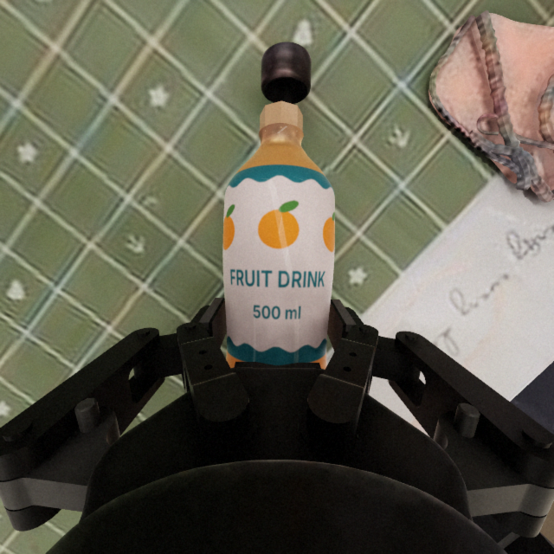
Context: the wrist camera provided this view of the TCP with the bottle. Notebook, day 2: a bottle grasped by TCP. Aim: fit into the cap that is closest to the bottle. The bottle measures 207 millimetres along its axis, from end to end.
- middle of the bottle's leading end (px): x=281, y=115
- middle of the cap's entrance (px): x=285, y=92
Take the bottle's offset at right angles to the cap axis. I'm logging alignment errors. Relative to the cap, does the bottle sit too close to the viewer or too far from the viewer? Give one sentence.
It sits too close to the viewer.
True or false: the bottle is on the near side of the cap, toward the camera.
True
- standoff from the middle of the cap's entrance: 17 mm
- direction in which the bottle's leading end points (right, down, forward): [0.02, -1.00, -0.04]
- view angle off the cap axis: 60.6 degrees
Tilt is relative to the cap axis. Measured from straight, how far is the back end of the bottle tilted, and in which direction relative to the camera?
5.4°, toward the camera
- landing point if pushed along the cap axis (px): x=282, y=82
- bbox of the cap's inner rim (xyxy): [264, 77, 307, 104]
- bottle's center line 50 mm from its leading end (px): x=279, y=202
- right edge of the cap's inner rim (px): x=307, y=92
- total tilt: 5.4 degrees
